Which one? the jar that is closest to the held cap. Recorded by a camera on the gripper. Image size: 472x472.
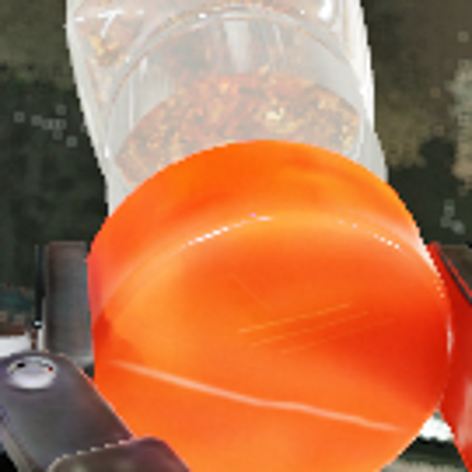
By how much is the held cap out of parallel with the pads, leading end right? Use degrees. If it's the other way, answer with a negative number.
0

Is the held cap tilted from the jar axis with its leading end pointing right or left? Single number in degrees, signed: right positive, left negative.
-3

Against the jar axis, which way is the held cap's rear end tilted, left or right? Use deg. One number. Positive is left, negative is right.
-3

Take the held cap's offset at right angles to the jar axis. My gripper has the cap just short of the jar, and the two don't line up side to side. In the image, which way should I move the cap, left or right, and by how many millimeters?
Right, 2.0 mm

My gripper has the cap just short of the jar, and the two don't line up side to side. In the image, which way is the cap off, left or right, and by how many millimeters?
Left, 2.0 mm

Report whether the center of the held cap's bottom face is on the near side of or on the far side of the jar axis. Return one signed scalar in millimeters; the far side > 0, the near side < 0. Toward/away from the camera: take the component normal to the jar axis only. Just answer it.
0.2

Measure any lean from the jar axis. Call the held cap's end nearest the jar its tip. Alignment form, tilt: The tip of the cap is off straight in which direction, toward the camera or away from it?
The tip is off straight by 5° away from the camera.

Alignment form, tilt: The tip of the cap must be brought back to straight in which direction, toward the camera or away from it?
The tip must be brought back 5° toward the camera.
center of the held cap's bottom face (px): [253, 294]
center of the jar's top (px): [248, 196]
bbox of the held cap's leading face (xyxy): [80, 138, 422, 425]
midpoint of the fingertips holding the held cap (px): [253, 289]
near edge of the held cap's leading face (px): [224, 141]
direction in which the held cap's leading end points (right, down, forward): [0.02, -0.58, 0.82]
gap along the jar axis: 26.0 mm
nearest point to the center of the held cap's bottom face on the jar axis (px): [266, 291]
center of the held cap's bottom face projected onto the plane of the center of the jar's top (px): [237, 199]
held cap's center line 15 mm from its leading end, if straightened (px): [264, 360]
